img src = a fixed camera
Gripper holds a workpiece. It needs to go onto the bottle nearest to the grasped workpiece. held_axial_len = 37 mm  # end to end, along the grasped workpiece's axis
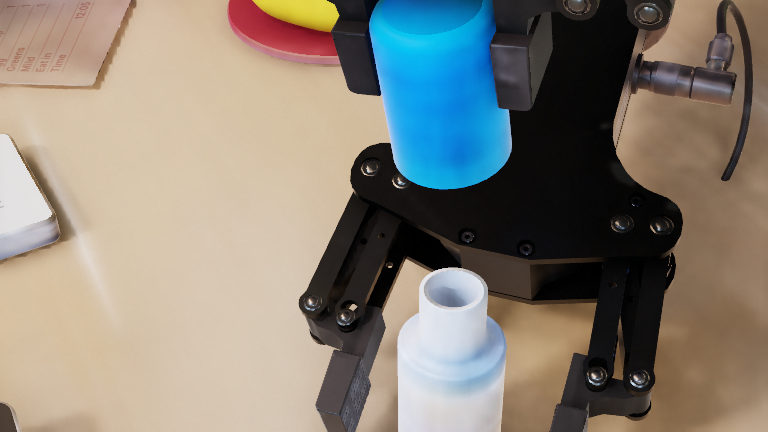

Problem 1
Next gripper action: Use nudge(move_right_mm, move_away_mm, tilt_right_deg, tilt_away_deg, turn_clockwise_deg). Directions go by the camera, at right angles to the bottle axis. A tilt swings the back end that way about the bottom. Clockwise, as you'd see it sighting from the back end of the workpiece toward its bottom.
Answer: nudge(1.2, -6.2, 7, 6, 0)
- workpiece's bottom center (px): (452, 148)
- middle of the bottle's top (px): (453, 289)
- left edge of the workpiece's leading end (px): (393, 152)
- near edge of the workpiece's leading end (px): (451, 189)
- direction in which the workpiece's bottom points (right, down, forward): [0.15, 0.71, 0.69]
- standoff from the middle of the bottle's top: 35.7 mm
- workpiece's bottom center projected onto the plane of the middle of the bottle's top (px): (448, 272)
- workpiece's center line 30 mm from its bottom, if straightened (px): (455, 26)
